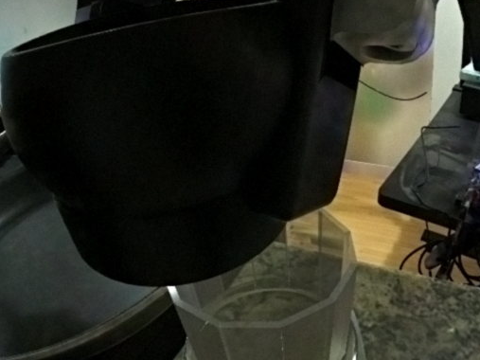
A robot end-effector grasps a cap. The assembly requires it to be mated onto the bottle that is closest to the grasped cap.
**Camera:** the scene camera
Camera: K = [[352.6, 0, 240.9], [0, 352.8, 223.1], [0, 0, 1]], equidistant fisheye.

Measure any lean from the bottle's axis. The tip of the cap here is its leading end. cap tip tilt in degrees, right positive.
-2
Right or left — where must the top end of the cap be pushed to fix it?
It must be pushed to the left.
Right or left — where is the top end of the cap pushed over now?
It is pushed over to the right.
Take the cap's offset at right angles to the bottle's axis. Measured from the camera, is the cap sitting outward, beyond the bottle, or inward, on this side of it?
Outward
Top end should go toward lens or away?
away
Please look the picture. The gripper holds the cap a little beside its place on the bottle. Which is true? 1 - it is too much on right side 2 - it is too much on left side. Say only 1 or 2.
2
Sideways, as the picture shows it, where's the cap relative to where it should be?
Too far left
